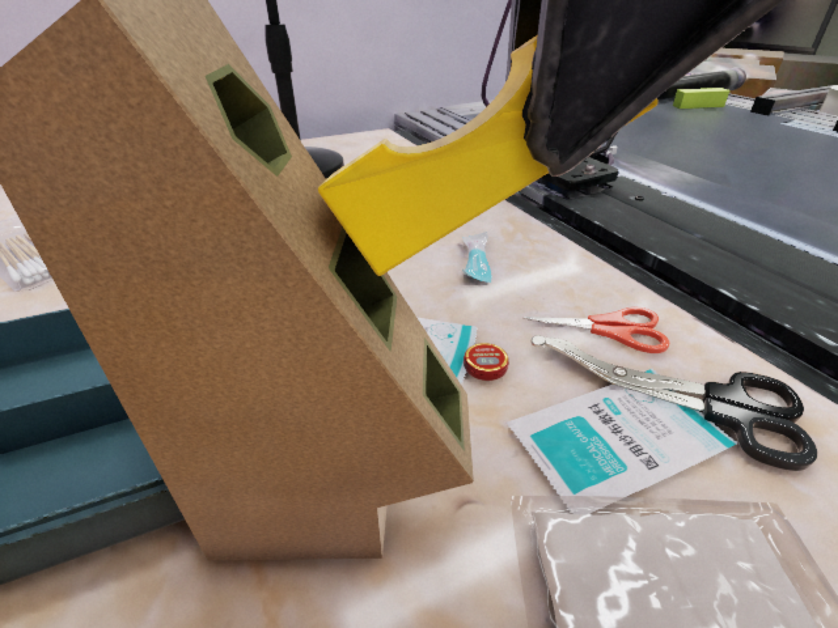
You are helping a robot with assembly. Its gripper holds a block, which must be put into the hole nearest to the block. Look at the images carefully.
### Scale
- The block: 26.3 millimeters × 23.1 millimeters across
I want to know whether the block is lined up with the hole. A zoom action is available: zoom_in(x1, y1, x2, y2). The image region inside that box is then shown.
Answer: zoom_in(130, 0, 620, 490)
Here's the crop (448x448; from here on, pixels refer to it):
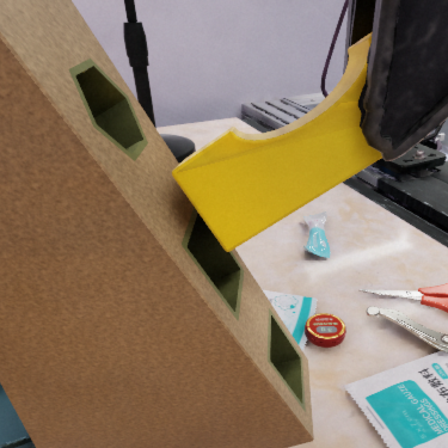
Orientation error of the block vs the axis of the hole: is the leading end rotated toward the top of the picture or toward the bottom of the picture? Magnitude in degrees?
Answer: 7° down
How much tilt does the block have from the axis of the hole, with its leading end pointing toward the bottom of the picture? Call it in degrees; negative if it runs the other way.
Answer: 7
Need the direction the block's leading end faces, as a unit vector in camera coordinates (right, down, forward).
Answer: [-0.85, 0.50, 0.18]
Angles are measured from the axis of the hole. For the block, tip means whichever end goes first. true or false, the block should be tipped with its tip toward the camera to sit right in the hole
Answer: false
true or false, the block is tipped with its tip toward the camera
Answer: true
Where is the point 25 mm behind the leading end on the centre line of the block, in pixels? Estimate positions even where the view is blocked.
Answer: [276, 158]
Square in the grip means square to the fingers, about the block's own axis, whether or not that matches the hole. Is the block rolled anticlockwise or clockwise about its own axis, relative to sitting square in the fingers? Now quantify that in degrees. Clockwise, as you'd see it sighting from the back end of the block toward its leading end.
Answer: 0°
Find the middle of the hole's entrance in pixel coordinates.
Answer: [217, 259]
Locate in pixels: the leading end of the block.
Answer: [203, 205]
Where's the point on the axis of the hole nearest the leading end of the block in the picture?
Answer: [233, 252]
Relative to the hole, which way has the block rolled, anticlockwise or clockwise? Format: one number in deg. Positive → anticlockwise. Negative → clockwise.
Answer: -10
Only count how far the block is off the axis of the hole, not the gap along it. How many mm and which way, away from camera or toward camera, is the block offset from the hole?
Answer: 6.4 mm toward the camera.
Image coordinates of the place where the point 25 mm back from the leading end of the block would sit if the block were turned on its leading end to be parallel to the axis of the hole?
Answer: [279, 168]
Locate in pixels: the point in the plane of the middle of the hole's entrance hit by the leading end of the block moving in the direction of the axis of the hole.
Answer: [186, 213]
